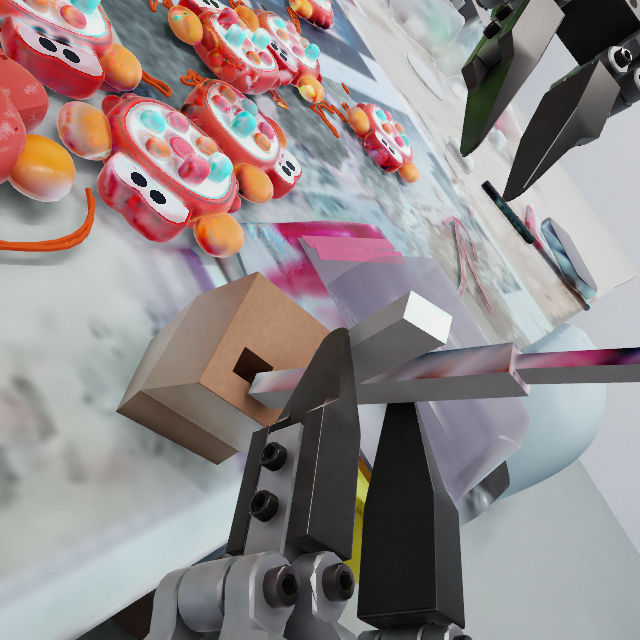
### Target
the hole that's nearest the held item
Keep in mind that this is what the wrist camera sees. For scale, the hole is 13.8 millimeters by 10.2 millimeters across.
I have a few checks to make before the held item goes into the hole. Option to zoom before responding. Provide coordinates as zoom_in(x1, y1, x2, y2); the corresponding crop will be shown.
zoom_in(150, 280, 320, 450)
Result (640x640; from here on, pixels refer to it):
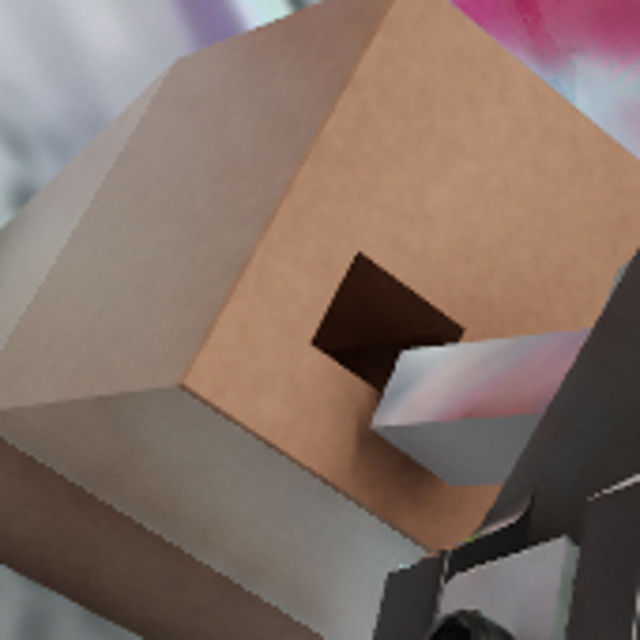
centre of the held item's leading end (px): (426, 418)
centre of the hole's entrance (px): (389, 336)
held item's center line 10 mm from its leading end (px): (500, 413)
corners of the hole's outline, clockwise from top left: (358, 250), (466, 329), (421, 421), (309, 343)
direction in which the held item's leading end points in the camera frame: [-0.73, 0.13, 0.67]
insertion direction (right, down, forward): [-0.63, 0.15, 0.76]
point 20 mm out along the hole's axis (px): (514, 317)
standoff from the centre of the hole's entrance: 2.8 mm
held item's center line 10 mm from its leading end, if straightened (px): (488, 413)
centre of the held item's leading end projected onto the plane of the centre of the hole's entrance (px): (409, 420)

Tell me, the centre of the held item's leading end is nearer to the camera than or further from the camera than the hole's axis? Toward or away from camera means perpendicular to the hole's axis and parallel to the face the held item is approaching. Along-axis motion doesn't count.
further

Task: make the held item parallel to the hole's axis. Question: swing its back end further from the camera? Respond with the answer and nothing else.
no

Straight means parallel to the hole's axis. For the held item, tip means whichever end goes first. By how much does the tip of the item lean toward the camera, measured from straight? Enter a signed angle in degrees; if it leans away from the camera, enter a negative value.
8°

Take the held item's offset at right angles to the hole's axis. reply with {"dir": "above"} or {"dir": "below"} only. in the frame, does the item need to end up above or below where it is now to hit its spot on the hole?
{"dir": "above"}

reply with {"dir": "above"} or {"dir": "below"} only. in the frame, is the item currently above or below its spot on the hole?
{"dir": "below"}
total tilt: 8°
